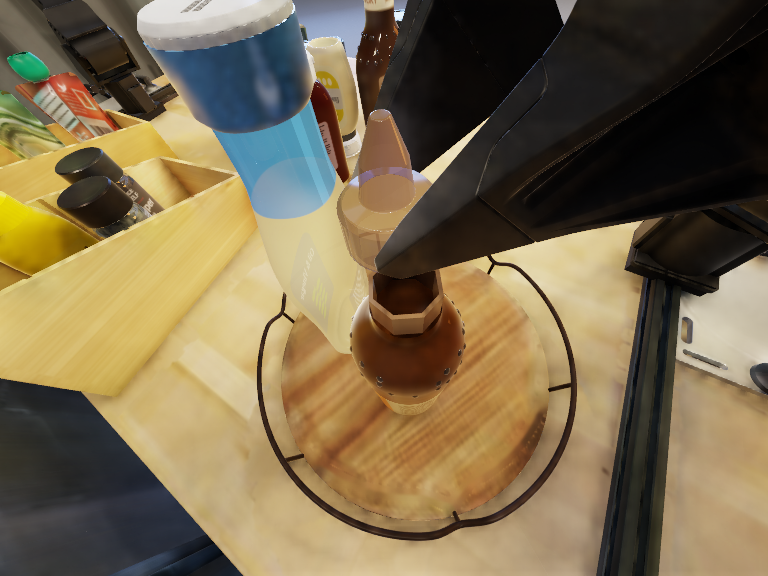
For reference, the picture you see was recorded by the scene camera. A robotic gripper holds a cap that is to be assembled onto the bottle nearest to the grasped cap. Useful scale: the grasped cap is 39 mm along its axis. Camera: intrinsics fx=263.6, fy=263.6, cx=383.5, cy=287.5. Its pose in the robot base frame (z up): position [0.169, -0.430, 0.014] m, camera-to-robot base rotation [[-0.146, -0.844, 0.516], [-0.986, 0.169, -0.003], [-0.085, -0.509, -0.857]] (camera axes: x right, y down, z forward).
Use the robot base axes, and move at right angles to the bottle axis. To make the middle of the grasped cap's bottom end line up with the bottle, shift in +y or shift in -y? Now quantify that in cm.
0.2 cm -y

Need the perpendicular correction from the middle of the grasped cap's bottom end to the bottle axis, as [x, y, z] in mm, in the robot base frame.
[-17.2, -1.6, 0.0]

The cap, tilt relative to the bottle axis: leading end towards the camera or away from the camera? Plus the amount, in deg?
0 degrees

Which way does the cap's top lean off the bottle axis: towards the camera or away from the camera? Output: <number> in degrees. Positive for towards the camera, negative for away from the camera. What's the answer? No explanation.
0

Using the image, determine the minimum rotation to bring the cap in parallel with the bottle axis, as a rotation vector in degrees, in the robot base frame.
[0, 0, 0]

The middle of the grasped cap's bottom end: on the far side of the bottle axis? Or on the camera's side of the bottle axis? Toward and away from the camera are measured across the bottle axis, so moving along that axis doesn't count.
Far side

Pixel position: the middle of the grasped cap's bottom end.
(390, 237)

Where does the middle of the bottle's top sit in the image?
(404, 284)

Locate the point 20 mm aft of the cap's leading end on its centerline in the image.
(386, 187)

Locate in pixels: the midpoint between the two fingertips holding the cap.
(376, 236)

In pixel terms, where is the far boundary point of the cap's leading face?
(389, 205)

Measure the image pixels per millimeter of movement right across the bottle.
3.1

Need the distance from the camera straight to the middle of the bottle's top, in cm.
8.4 cm

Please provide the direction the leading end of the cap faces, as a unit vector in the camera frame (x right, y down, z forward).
[0.08, 0.51, 0.85]

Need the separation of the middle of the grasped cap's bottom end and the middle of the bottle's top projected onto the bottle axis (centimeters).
0.4

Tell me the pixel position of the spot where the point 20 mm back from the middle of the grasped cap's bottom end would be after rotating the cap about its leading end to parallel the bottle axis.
(386, 188)

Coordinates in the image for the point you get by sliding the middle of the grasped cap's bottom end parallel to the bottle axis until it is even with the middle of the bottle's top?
(391, 244)
